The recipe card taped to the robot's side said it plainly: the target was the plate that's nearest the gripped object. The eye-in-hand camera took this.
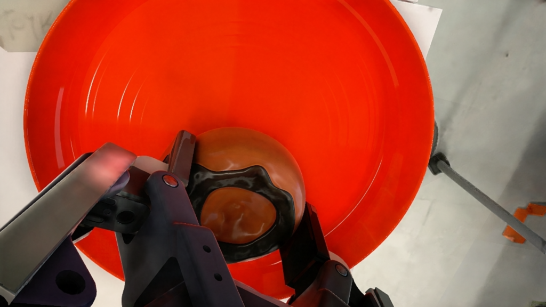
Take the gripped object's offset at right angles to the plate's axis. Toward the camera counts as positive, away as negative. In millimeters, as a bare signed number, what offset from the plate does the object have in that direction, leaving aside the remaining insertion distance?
-11.1
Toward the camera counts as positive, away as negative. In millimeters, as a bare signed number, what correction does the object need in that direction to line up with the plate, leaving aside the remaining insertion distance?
11.1
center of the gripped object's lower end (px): (234, 186)
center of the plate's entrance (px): (238, 157)
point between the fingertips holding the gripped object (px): (240, 177)
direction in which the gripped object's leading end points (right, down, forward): [-0.13, -0.44, 0.89]
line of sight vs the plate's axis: 26.9°
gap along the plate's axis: 7.3 mm
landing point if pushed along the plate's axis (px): (233, 178)
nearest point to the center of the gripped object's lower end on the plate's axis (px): (239, 164)
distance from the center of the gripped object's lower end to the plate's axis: 11.6 mm
